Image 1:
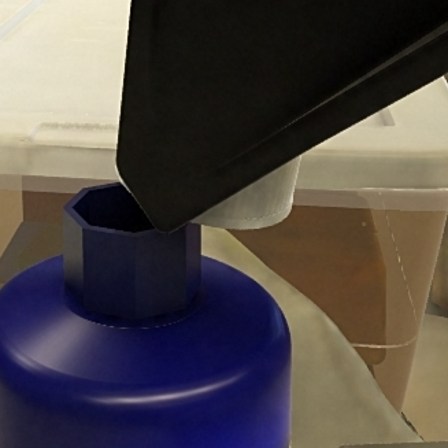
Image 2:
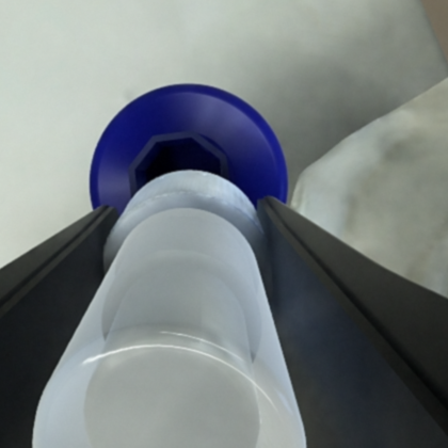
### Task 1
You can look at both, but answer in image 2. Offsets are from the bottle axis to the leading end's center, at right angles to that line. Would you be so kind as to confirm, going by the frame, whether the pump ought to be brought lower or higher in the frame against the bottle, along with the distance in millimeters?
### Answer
Higher, 11.2 mm

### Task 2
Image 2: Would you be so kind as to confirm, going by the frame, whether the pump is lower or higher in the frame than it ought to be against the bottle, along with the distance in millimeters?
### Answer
Lower, 11.2 mm

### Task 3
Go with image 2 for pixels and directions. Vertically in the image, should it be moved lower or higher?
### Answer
Higher

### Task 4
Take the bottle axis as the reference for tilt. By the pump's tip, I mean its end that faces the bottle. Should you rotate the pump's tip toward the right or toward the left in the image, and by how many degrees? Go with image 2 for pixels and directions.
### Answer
Toward the right, 1.6°

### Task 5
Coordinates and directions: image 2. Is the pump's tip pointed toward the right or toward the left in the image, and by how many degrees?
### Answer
Toward the left, 1.6°

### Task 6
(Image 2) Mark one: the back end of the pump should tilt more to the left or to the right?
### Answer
left

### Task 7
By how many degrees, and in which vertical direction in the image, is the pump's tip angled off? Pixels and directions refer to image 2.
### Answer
11.1° up

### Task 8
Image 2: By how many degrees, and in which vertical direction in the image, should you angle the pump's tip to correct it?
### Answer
11.1° down

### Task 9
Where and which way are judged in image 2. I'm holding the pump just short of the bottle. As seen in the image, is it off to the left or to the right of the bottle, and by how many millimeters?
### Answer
To the right, 2.6 mm

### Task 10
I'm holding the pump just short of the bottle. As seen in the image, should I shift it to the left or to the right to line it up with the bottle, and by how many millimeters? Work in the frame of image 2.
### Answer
To the left, 2.6 mm
